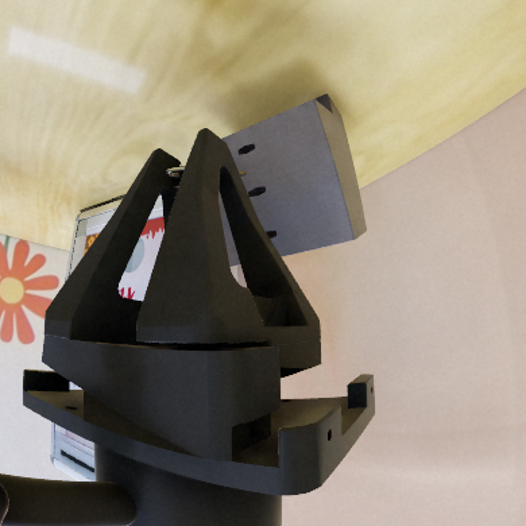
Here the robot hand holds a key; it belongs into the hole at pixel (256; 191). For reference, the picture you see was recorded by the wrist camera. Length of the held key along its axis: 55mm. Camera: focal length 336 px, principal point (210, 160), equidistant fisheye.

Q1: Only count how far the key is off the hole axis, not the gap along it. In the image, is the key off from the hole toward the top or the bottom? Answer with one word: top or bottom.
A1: top
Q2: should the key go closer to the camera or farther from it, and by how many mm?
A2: closer to the camera, 3.0 mm
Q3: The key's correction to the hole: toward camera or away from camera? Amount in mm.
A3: Toward camera, 3.0 mm.
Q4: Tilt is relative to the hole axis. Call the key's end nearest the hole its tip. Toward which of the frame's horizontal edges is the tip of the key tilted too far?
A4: Toward the top edge
